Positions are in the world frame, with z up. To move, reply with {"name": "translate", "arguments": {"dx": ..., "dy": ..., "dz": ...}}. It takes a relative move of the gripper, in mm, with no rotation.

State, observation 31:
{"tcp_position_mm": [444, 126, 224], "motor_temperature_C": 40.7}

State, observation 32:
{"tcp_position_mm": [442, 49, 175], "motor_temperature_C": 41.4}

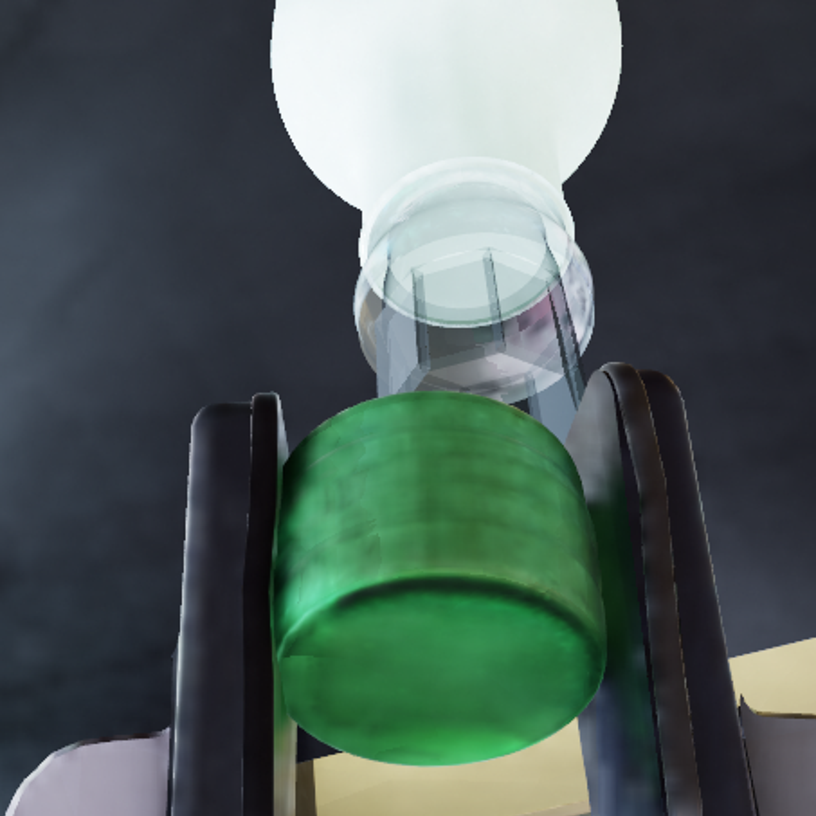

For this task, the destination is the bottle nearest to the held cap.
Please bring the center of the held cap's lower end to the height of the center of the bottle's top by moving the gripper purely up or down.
{"name": "translate", "arguments": {"dx": 0, "dy": 0, "dz": -17}}

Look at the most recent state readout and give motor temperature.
41.4 C

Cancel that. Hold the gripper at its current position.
{"name": "translate", "arguments": {"dx": 0, "dy": 0, "dz": 0}}
